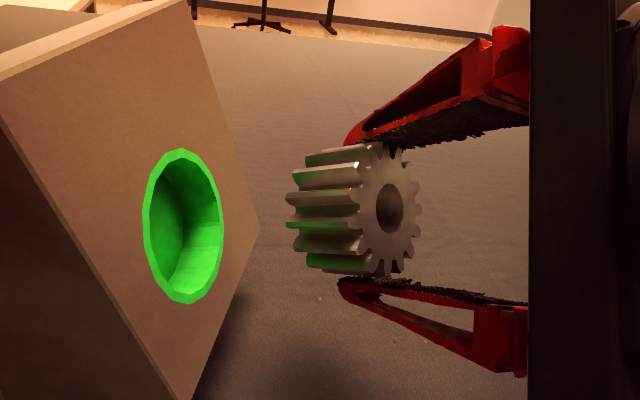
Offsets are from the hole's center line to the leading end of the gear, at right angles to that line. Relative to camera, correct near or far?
Near
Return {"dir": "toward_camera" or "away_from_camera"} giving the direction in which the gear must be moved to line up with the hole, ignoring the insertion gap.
{"dir": "toward_camera"}
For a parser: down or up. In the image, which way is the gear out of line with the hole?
up
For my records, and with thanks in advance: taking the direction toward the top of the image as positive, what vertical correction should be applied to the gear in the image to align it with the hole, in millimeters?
-2 mm
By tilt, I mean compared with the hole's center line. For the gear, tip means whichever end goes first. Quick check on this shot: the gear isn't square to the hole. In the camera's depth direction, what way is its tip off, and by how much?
Away from the camera, 29°
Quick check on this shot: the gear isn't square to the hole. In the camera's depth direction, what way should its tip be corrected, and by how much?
Toward the camera, 29°
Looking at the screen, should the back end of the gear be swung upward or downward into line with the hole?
upward
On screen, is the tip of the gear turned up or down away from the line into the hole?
up
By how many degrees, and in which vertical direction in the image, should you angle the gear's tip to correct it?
2° down
